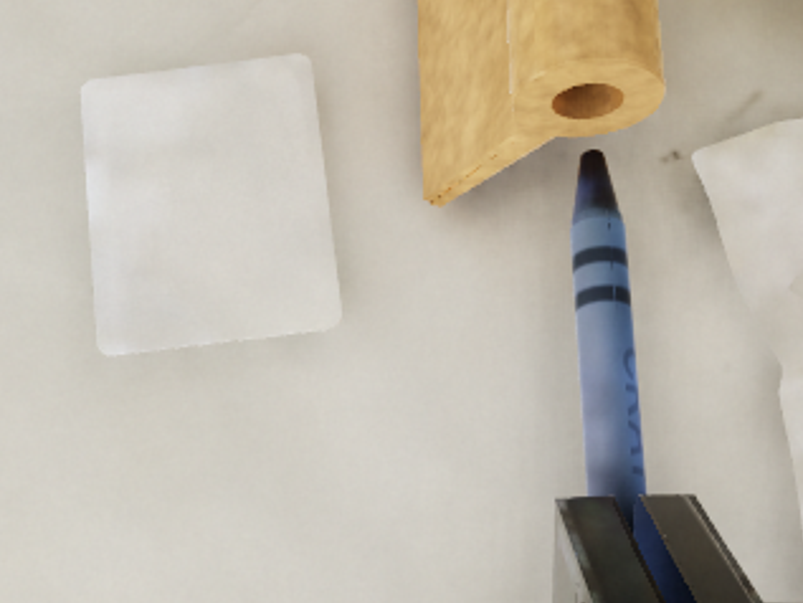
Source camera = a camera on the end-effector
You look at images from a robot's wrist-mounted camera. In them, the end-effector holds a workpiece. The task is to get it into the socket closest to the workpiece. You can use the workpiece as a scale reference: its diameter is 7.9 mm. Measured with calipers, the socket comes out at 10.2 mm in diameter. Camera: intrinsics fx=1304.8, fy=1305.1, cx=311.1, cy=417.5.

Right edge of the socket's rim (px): (624, 97)
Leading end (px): (591, 154)

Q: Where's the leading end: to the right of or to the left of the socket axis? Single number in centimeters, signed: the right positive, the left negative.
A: 0.01
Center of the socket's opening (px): (587, 101)
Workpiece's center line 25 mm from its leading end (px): (603, 309)

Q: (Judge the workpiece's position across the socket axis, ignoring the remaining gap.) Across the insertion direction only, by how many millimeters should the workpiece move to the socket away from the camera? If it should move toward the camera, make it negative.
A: -8.4 mm

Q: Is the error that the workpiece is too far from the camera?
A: Yes
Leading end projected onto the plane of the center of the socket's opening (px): (590, 129)

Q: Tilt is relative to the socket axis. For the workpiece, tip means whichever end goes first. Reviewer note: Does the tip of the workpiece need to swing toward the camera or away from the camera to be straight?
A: The tip needs to swing 4° toward the camera.

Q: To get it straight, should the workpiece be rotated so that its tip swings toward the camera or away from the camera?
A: Toward the camera
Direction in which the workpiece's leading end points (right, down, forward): [0.01, -0.94, 0.33]
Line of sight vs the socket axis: 61 deg
